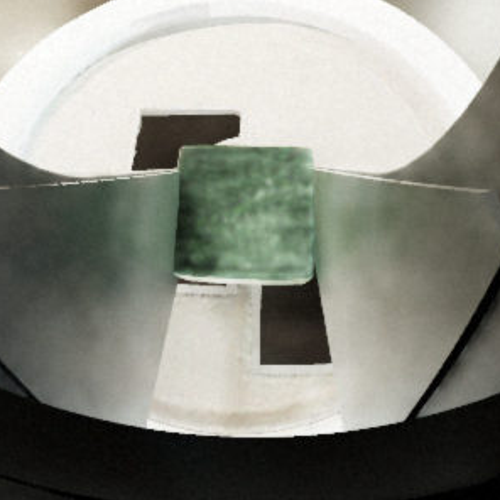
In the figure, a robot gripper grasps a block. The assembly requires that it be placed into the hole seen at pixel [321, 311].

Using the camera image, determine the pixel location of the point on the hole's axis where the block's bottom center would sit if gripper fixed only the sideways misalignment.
(325, 304)
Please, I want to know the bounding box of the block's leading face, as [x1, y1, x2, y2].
[188, 175, 305, 285]
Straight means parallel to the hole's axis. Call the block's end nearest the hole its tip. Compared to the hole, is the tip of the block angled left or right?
Right.
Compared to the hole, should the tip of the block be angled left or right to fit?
Left.
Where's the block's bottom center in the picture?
(248, 230)
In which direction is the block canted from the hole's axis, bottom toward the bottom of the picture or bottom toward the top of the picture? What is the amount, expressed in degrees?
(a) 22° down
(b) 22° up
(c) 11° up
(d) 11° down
c
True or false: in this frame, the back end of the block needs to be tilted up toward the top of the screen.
True
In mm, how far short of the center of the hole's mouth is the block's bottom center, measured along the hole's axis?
Hard to tell when looking along the axis: about 0 to 14 mm. A look from the side would help.
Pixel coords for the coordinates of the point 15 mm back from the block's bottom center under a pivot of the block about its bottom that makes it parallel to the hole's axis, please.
(247, 209)
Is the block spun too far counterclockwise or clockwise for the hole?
Clockwise
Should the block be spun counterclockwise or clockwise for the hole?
Counterclockwise
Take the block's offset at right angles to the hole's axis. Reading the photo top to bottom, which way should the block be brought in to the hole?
Toward the bottom
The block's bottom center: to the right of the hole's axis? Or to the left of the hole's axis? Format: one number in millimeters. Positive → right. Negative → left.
-18.7
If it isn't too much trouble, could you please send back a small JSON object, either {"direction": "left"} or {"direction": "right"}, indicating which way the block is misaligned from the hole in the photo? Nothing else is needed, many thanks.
{"direction": "left"}
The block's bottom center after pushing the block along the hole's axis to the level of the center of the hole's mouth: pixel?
(249, 240)
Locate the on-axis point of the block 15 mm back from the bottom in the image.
(246, 221)
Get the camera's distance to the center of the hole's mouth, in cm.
13.9 cm
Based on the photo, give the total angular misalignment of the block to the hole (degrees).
11
